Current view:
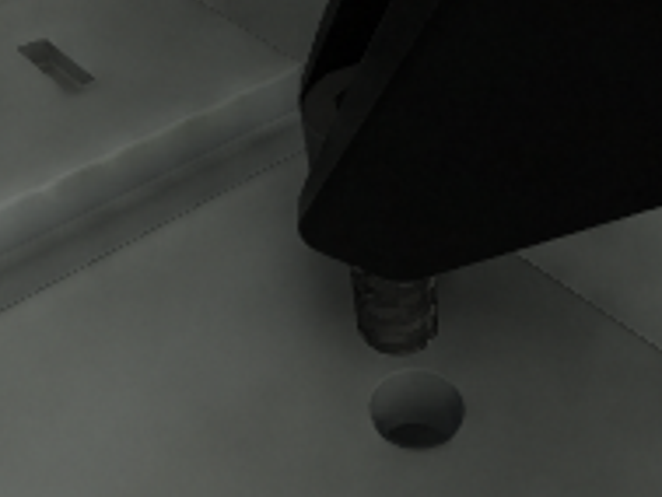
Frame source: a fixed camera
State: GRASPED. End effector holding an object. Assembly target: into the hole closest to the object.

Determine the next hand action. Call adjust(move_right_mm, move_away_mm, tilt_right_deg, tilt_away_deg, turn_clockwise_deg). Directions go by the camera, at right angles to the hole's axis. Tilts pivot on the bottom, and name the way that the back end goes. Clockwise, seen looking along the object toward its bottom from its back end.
adjust(2.1, -9.5, 4, 0, 0)
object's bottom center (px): [397, 326]
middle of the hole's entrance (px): [416, 406]
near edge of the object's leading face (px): [396, 358]
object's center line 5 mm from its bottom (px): [395, 293]
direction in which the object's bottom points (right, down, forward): [0.04, 0.75, 0.66]
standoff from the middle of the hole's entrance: 0.5 mm
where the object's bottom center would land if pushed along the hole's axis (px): [397, 329]
